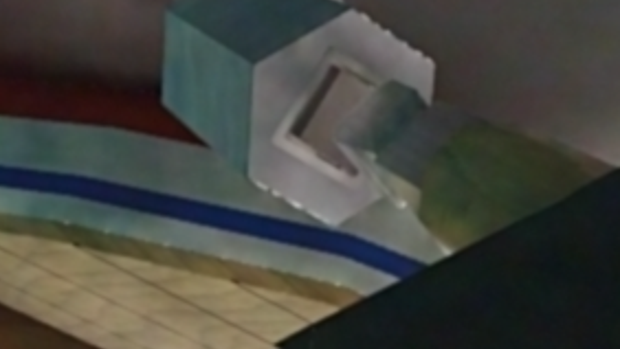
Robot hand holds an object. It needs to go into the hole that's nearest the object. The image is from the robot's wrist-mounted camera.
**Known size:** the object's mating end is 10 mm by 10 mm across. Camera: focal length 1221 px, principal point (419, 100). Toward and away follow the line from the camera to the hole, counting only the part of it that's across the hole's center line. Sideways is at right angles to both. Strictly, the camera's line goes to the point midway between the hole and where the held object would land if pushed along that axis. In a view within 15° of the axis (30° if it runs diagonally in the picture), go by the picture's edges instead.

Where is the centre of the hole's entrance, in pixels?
(343, 119)

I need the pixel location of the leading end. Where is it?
(371, 129)

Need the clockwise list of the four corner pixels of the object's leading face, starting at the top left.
(325, 128), (377, 80), (416, 130), (365, 177)

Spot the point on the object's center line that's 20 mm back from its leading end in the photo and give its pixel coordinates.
(452, 173)

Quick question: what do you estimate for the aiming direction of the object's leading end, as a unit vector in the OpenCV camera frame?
[-0.46, -0.21, 0.86]

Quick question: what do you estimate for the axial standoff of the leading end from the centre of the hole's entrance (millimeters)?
2.9

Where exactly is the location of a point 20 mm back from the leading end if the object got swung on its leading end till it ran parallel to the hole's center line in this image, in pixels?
(447, 175)

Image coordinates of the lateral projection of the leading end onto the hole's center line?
(352, 125)

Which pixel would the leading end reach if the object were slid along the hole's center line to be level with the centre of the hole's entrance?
(362, 123)

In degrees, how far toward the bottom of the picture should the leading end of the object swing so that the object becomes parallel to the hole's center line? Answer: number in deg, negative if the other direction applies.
-1

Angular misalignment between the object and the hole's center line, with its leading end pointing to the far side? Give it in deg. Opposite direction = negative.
-1

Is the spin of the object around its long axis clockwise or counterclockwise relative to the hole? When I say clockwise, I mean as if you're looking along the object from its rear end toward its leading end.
Clockwise

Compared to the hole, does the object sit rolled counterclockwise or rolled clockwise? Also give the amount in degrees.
18 degrees clockwise

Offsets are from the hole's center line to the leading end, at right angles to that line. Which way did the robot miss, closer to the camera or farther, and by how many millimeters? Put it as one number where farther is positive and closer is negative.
+2.5 mm

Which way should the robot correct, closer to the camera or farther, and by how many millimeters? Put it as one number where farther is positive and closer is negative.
-2.5 mm
